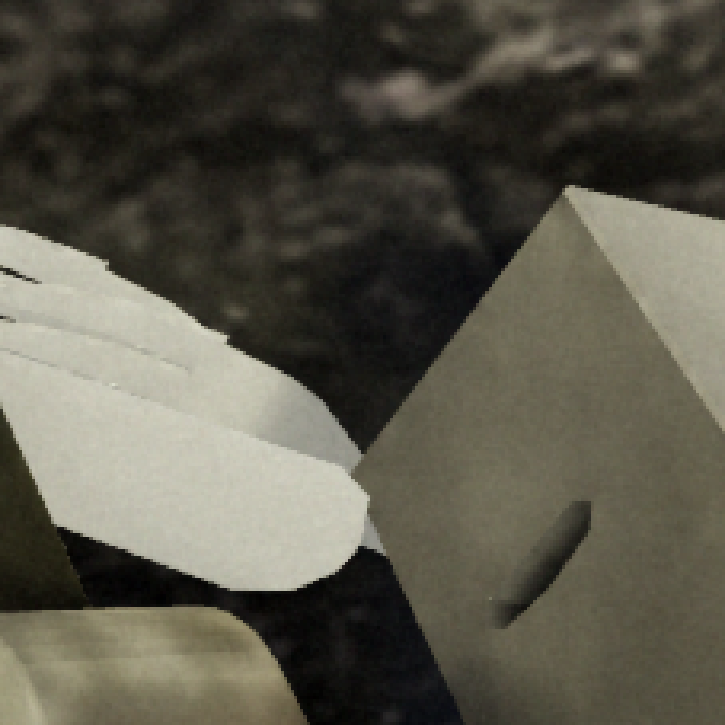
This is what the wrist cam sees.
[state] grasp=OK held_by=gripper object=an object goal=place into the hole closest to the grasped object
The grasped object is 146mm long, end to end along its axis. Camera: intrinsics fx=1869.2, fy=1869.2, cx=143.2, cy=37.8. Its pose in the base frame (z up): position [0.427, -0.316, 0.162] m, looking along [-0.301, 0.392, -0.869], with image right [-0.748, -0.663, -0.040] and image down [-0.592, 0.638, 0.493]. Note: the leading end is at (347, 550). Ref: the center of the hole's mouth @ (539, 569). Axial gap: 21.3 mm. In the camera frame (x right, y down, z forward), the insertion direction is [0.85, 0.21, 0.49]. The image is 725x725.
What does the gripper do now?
Swing the object's back end 11 degrees toward the bottom of the picture and 3 degrees toward the viewer, pivoting on its leading end. Shift the object 0.0038 m away from the viewer. Then guide it straight in.
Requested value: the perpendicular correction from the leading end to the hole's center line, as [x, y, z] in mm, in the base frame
[0.1, 3.0, -2.3]
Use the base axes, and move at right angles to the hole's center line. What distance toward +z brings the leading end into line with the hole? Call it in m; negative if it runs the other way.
-0.0023
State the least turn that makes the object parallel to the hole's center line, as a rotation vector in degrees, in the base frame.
[1, -10, 4]
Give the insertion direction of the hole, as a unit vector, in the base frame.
[-0.90, -0.24, -0.35]
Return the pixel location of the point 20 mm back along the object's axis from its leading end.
(98, 468)
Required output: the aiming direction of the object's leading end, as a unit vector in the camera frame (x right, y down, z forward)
[0.85, 0.37, 0.38]
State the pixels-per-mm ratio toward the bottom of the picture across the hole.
13.6
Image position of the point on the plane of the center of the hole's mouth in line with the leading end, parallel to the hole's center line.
(574, 572)
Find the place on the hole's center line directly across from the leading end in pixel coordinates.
(314, 548)
